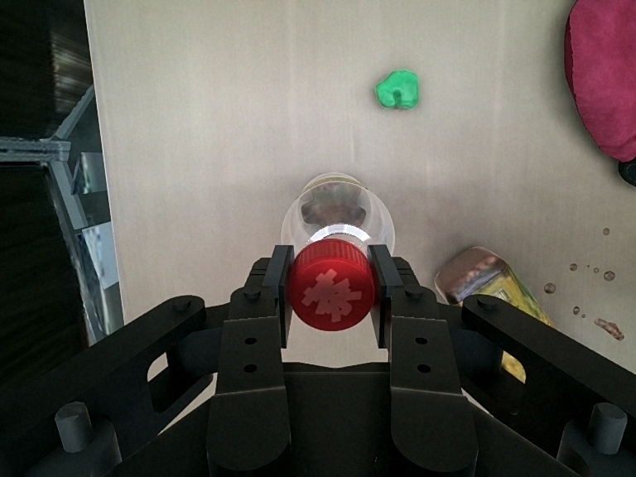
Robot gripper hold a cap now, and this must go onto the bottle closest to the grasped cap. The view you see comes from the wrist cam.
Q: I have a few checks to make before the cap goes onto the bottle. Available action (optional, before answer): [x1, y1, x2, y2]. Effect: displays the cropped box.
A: [240, 170, 420, 350]
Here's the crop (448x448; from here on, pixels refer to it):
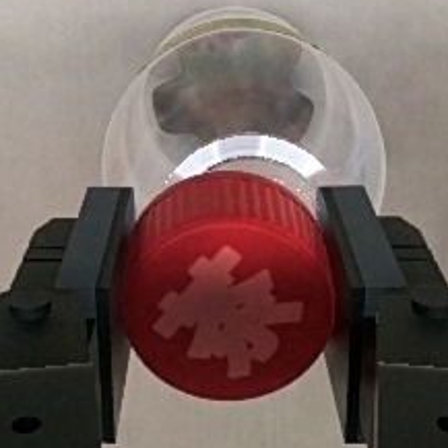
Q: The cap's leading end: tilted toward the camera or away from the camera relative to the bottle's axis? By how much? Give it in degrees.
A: toward, 11°
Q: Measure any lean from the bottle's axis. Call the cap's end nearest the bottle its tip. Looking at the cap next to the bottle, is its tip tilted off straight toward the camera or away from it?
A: Its tip is tilted off toward the camera.
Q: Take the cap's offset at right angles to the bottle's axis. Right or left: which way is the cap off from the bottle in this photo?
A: It's off to the left.
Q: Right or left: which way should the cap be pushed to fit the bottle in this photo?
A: It should be pushed to the right.
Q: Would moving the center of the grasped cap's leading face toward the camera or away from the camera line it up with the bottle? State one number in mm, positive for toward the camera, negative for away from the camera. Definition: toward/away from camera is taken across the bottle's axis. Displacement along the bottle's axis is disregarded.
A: -0.3
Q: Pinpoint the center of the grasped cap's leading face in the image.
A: (226, 261)
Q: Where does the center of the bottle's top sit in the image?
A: (253, 253)
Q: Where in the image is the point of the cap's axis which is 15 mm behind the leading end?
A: (227, 312)
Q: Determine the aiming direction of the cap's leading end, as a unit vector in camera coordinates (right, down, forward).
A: [0.01, -0.37, 0.93]
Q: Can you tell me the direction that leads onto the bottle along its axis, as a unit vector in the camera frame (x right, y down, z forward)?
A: [0.03, -0.19, 0.98]
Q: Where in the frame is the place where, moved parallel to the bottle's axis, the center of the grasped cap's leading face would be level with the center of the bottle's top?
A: (226, 253)
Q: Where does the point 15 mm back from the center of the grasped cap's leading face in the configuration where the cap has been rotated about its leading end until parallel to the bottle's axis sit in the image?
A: (226, 293)
